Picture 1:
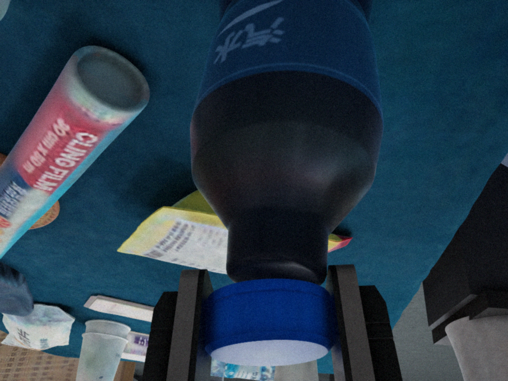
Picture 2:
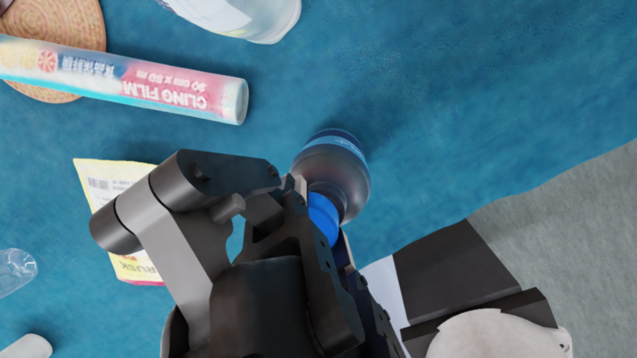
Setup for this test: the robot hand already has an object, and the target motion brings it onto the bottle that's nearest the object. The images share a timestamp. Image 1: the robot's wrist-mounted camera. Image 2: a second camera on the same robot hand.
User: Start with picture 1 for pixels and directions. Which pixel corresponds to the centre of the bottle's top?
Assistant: (275, 279)
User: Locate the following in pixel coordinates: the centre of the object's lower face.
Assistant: (268, 299)
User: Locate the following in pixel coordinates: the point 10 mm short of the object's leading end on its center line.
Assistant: (269, 335)
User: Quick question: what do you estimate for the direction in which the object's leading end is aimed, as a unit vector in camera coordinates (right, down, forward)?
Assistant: [-0.02, -0.84, 0.55]
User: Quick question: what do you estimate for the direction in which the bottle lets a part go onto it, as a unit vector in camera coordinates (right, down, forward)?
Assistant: [0.07, -0.84, 0.53]
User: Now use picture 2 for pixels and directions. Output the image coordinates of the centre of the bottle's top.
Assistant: (321, 212)
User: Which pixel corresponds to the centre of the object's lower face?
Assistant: (310, 217)
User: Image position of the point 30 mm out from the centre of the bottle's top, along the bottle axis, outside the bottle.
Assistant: (315, 240)
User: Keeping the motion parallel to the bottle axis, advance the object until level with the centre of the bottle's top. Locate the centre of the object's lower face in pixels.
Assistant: (310, 214)
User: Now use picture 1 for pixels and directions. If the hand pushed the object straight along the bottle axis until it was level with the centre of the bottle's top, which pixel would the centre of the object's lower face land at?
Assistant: (269, 287)
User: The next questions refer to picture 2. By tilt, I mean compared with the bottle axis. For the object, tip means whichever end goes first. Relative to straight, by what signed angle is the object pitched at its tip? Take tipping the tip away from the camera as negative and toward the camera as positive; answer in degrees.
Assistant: +3.3°
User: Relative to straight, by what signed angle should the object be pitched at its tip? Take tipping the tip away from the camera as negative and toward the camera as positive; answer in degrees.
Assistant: -3.3°
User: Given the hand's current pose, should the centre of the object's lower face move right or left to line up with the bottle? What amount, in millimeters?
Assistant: 6 mm right
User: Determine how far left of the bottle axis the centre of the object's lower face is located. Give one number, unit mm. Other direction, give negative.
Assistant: 6
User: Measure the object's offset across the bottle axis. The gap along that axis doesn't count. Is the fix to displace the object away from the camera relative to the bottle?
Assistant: No
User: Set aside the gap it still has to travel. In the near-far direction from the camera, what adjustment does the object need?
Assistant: Move it nearer the camera.
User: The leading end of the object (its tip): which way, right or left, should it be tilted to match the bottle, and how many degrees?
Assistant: Right, 4.2°
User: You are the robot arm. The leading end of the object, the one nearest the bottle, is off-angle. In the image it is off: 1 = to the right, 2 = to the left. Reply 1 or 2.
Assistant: 2
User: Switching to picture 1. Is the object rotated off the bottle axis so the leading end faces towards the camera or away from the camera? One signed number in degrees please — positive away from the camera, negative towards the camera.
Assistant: 0.7
